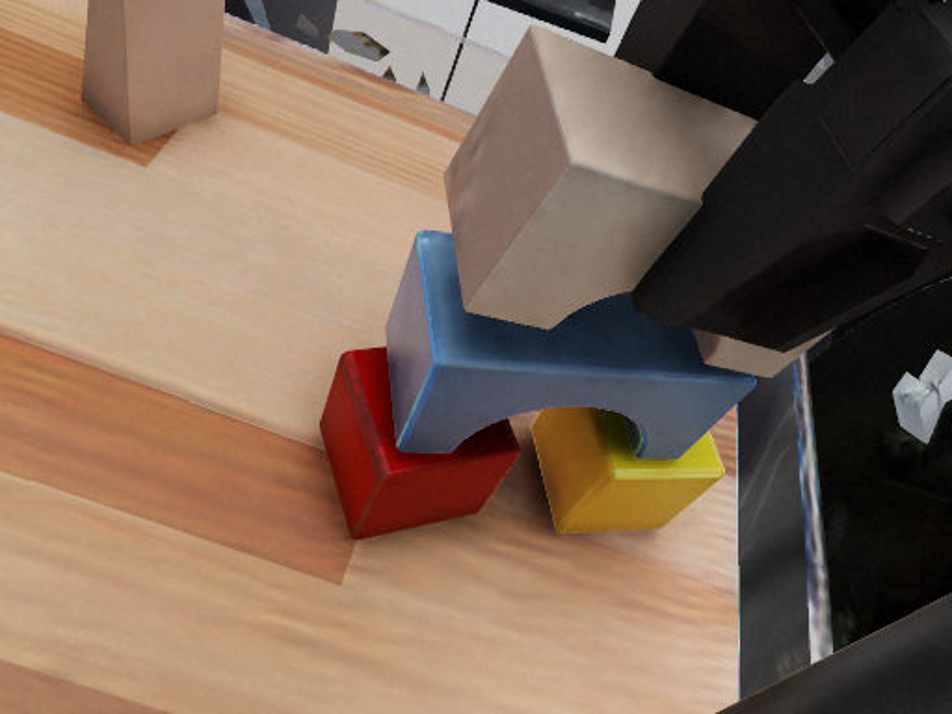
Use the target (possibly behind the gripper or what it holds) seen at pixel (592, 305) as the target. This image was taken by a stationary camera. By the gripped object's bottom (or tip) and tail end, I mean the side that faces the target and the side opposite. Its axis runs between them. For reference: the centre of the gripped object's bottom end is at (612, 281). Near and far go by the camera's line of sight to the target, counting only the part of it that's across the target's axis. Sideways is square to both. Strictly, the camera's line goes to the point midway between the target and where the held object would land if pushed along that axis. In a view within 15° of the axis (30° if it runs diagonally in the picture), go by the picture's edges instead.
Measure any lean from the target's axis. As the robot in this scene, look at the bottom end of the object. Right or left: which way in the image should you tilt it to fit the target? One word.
right

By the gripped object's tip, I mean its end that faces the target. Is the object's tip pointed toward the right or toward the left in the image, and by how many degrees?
Toward the left, 7°

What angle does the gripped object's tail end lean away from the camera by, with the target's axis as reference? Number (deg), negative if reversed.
+6

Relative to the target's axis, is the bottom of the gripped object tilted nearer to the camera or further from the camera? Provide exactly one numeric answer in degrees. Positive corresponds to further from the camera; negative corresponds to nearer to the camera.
-6

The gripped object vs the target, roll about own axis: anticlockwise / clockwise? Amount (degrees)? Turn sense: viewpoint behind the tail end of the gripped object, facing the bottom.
1° clockwise

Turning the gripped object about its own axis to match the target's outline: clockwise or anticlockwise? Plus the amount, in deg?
1° anticlockwise

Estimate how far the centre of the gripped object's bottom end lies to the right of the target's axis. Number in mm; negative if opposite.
+0.5

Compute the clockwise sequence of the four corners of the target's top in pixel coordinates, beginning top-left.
(418, 226), (712, 263), (762, 383), (436, 360)

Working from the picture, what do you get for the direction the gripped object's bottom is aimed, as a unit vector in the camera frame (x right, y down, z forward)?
[-0.45, 0.57, 0.69]

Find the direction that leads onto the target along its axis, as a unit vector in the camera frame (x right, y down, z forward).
[-0.30, 0.58, 0.76]

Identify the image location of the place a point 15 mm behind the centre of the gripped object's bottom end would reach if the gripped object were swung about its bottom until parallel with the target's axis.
(653, 218)

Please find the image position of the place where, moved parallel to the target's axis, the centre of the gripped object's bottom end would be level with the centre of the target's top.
(595, 306)

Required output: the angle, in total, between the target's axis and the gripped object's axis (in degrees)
9
